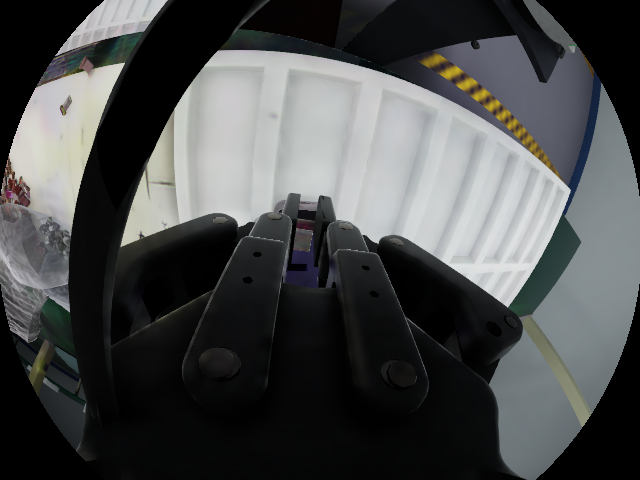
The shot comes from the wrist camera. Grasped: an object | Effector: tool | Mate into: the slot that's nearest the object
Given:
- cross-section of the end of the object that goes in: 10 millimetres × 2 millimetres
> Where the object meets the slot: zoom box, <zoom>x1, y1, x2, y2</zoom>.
<zoom>250, 190, 350, 290</zoom>
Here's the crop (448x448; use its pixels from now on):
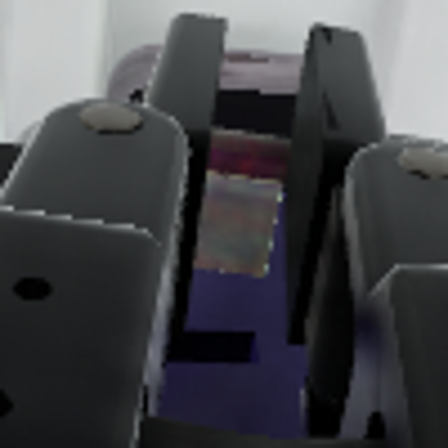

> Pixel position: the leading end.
(228, 269)

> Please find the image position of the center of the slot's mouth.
(203, 346)

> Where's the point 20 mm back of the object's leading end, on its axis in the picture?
(251, 138)

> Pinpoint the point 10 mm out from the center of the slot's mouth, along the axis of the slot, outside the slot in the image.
(211, 288)

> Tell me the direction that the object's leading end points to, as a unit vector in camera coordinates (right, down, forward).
[-0.19, 0.84, 0.51]

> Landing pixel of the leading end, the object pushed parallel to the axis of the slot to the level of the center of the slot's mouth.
(218, 337)

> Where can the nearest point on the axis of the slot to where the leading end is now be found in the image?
(213, 278)

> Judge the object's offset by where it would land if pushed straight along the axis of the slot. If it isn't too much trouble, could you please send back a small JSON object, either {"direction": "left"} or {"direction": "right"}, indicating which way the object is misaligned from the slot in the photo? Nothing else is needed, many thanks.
{"direction": "right"}

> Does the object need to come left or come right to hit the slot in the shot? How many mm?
Left, 2 mm

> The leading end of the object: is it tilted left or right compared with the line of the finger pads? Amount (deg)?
left, 1°
